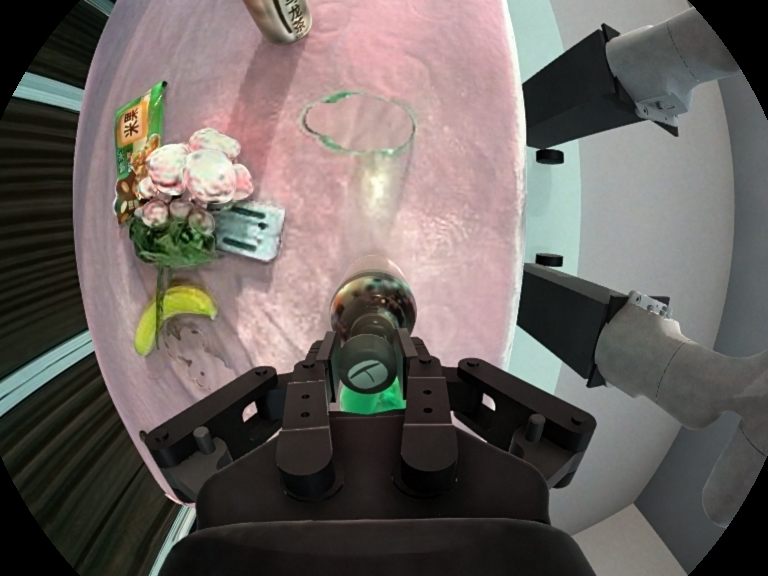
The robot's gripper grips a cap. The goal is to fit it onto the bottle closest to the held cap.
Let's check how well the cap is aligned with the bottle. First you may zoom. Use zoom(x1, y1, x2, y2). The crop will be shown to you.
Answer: zoom(330, 300, 430, 400)
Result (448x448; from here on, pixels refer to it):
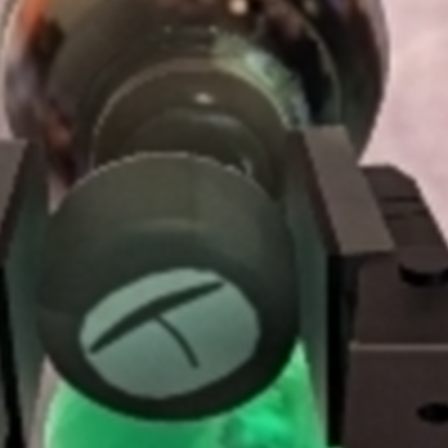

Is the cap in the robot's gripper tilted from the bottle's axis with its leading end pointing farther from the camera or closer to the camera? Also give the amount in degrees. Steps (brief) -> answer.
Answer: Leading end at (169,252)
10 mm back along its center line: (170,305)
If it were straight, that would be at (169,293)
The difference has a component of 11.9 px farther from the camera
At about 7.82 px/mm, that's 11.9 / 7.82 = 1.5 mm
Its back end leans asin(1.5 / 10) = 9° that way, so its leading end points closer to the camera
=> 9° closer

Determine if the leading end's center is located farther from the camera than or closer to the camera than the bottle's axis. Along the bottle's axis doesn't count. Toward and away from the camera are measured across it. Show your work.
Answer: Leading end at (169,252), bottle at (192,184)
Gap along the axis ≈ 12.8 mm
Pushed straight on, it lands at (168,205)
Its miss has a component of 20.7 px farther from the camera
Scale that way ≈ 7.19 px/mm
Offset = 20.7 / 7.19 = 2.9 mm
=> farther
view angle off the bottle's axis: 24°
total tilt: 9°
